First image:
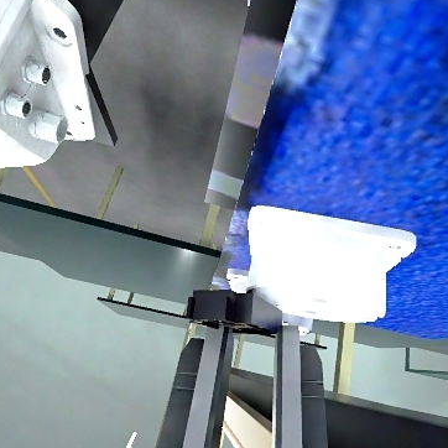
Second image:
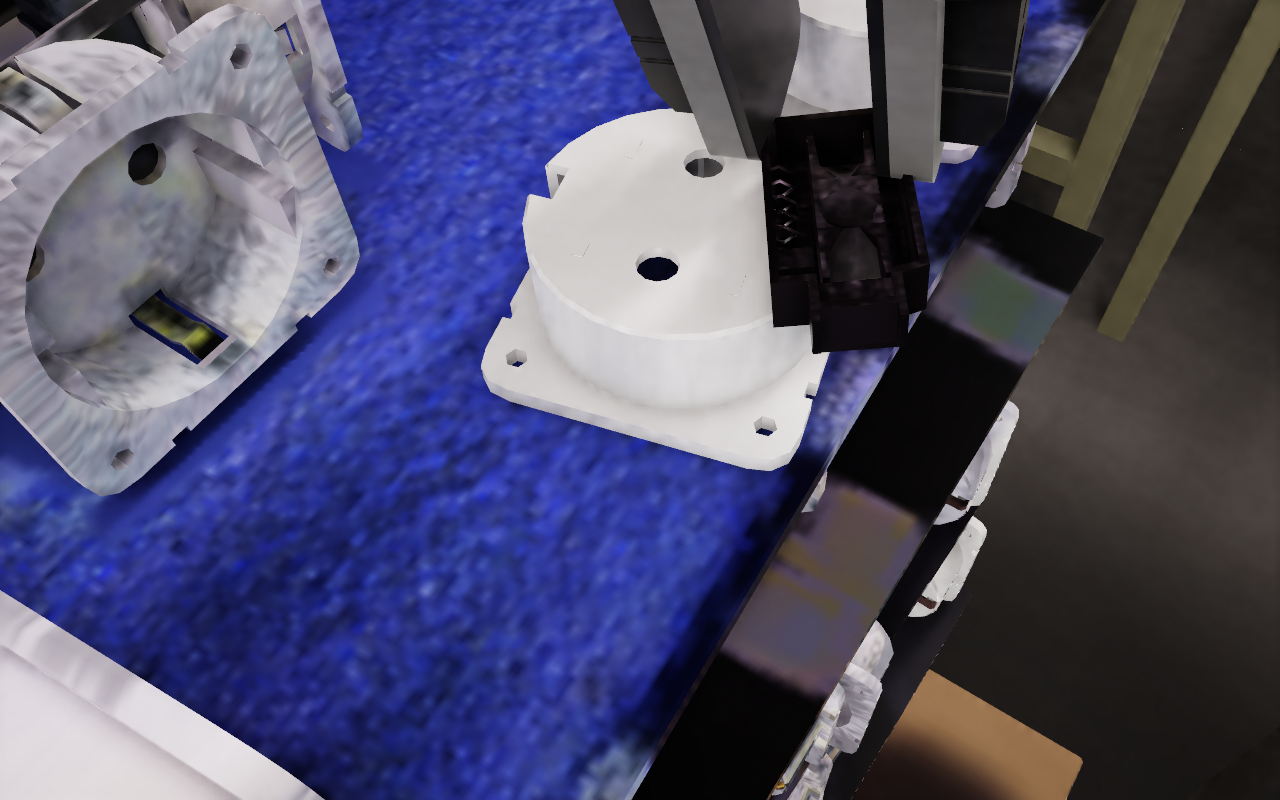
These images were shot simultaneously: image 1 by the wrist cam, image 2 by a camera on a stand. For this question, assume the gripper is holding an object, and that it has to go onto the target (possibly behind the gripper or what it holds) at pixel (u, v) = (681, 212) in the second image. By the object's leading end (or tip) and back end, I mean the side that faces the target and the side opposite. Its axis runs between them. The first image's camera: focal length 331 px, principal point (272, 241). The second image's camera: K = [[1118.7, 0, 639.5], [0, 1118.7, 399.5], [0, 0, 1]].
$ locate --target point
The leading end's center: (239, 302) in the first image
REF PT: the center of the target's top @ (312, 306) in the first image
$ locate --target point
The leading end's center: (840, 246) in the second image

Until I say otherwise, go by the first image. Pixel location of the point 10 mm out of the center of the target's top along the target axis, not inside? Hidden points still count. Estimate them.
(307, 340)
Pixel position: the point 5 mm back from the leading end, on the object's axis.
(238, 319)
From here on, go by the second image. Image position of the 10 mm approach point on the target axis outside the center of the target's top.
(682, 154)
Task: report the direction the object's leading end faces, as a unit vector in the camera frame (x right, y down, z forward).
[0.14, 0.62, 0.78]
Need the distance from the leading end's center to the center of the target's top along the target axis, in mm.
3
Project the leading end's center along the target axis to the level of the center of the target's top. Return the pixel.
(837, 264)
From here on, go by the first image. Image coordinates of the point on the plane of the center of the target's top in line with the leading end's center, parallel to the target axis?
(242, 291)
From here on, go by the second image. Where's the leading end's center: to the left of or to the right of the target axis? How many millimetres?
20 mm right
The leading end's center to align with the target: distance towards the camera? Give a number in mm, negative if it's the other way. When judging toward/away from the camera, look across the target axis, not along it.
-7
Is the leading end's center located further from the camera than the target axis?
no
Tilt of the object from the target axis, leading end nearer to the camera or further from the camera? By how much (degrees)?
2 deg nearer
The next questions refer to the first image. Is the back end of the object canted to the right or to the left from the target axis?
right
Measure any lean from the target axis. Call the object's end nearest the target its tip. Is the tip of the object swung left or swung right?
It's swung left.
